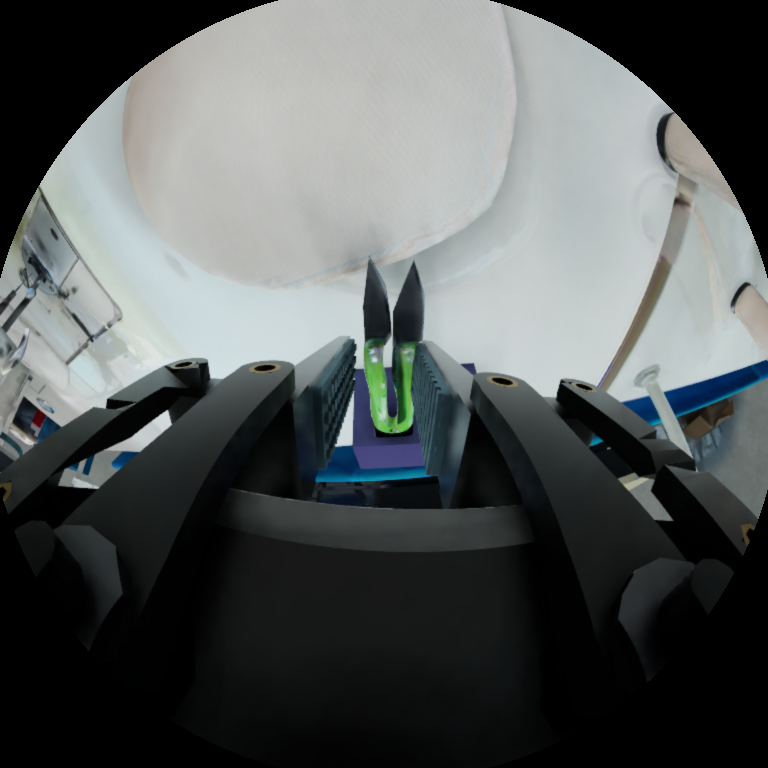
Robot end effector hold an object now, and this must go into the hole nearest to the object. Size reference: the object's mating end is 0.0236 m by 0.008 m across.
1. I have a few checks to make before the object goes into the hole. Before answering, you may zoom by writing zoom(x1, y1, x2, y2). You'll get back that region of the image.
zoom(330, 320, 470, 460)
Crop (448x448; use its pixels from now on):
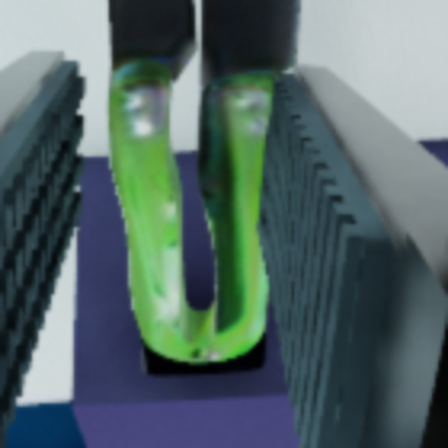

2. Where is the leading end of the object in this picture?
(203, 346)

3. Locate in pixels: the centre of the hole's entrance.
(204, 354)

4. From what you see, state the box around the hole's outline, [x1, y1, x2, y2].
[140, 331, 266, 376]

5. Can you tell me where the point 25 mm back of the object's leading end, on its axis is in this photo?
(200, 270)

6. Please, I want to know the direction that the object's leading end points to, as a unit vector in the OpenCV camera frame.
[0.05, 0.63, 0.78]

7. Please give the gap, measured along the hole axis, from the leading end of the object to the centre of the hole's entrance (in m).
0.0034

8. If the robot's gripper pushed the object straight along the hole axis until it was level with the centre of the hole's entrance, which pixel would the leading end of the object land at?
(204, 354)

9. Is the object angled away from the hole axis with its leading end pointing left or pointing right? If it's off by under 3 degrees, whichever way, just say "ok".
ok

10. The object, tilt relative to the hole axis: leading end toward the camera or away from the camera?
toward

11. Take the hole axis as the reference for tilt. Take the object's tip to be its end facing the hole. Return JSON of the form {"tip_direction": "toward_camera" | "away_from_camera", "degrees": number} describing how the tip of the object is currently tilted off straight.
{"tip_direction": "toward_camera", "degrees": 3}

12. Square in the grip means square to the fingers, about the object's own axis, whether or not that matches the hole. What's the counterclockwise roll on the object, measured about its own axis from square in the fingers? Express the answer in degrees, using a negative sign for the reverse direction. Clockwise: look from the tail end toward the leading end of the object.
2
